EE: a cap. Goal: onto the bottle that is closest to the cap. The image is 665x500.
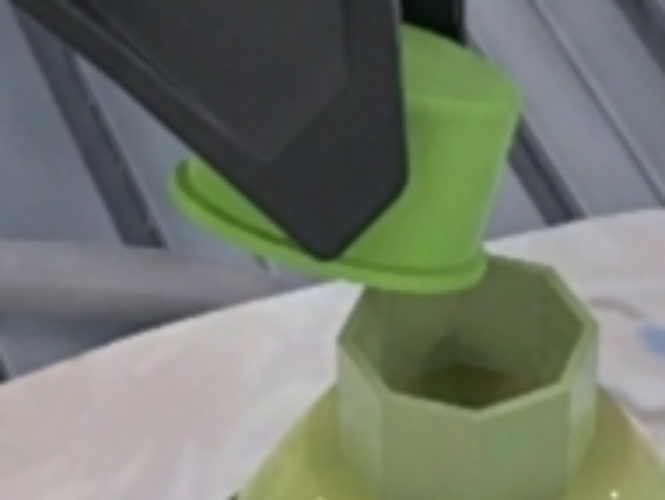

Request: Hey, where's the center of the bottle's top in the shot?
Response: [467, 332]
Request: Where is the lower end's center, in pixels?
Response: [326, 228]
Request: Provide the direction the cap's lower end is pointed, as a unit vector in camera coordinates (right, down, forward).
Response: [-0.24, 0.90, 0.37]
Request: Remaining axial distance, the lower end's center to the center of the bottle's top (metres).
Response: 0.0105 m
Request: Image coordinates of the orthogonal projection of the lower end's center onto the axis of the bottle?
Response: [468, 255]
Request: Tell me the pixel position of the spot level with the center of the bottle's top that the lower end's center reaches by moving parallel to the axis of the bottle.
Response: [327, 305]
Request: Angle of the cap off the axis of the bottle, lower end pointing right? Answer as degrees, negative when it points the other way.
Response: -16
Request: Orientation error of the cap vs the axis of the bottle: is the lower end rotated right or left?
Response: left
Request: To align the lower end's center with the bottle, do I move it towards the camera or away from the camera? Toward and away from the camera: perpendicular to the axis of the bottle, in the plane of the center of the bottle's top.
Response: towards
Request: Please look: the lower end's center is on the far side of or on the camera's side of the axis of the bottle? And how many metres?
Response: far side, 0.0045 m
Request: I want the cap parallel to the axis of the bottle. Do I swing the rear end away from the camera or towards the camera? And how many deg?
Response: towards, 24°
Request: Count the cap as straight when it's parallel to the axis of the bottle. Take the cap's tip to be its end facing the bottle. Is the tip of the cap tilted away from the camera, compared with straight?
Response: No
